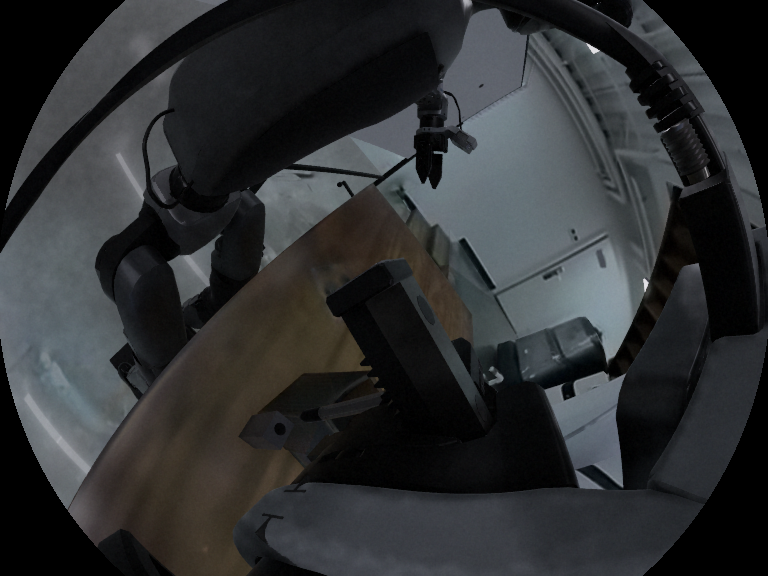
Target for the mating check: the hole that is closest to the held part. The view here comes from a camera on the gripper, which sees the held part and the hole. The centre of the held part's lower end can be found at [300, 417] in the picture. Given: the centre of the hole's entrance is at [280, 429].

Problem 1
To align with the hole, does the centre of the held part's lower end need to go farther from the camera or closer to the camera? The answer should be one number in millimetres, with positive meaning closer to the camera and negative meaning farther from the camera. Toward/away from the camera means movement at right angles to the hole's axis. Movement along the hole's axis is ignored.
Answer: 1.9
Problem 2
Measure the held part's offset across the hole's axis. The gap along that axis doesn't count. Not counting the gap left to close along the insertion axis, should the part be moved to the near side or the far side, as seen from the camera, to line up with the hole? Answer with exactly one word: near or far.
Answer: near
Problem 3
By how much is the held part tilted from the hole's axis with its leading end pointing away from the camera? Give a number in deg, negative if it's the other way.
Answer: 1
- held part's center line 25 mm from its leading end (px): [318, 414]
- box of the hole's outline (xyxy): [274, 422, 285, 435]
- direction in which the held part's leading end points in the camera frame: [-0.74, 0.44, 0.51]
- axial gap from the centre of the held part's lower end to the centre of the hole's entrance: 33.9 mm
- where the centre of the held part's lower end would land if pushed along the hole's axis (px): [280, 420]
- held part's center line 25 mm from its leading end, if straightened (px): [319, 414]
